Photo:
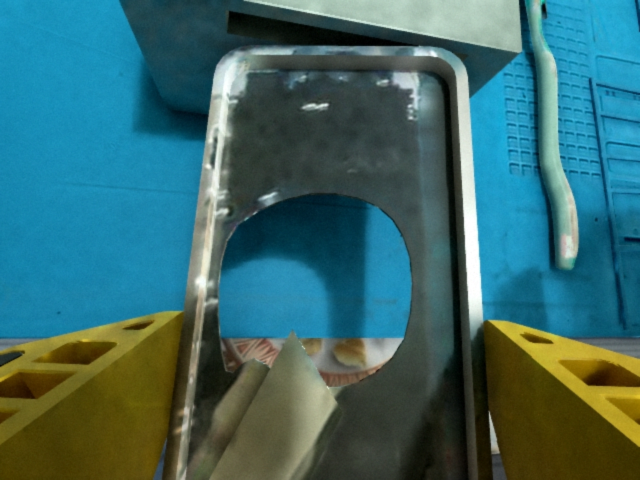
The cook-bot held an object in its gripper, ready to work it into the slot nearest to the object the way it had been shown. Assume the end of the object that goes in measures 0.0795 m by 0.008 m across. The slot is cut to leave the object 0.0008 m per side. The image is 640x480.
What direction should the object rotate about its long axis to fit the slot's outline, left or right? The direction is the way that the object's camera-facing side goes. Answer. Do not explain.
right

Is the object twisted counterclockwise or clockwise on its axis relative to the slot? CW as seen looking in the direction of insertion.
counterclockwise

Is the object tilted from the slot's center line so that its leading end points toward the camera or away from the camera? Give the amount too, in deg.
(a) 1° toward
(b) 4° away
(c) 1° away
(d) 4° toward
b

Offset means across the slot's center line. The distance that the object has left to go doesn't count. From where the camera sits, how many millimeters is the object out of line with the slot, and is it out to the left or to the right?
4 mm, to the left

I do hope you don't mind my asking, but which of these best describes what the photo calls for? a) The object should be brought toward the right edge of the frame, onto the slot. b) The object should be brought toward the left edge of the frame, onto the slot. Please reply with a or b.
a

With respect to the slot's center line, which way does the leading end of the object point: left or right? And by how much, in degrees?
0°

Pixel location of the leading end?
(339, 55)

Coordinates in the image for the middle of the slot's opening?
(351, 44)

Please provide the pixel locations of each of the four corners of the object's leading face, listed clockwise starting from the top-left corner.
(235, 45), (447, 46), (440, 64), (241, 62)

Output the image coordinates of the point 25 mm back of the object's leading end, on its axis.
(337, 122)

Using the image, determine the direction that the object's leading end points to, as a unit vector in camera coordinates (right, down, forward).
[0.04, -0.97, 0.23]

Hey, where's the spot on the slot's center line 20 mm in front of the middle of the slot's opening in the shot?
(349, 99)

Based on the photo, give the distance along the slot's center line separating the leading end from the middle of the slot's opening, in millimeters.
4 mm

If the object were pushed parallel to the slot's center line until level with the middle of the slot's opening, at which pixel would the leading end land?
(339, 43)

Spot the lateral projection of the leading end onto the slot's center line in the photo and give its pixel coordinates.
(350, 55)

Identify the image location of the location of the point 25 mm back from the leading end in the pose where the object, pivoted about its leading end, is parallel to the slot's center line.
(337, 125)
